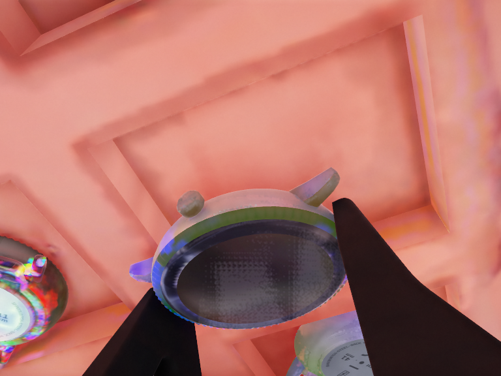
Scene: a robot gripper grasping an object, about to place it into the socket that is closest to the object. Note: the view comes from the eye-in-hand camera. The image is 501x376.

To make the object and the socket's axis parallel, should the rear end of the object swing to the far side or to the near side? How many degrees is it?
near side, 8°
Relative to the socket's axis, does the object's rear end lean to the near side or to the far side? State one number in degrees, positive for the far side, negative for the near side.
8
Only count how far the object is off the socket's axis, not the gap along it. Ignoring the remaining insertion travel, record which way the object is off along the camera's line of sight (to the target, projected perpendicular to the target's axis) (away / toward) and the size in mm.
Away, 7.8 mm
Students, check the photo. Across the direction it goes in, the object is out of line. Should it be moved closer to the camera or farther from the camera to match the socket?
Closer
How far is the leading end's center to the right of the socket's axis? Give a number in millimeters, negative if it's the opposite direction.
-9.8
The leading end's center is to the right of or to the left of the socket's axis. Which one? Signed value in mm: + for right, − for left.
-9.8
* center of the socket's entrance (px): (287, 194)
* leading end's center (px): (250, 242)
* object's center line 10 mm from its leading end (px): (255, 279)
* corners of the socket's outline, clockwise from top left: (82, 148), (422, 12), (452, 231), (203, 307)
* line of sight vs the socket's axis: 39°
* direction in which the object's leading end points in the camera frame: [-0.12, -0.69, 0.71]
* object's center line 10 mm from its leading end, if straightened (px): (252, 276)
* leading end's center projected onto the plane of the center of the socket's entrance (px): (248, 225)
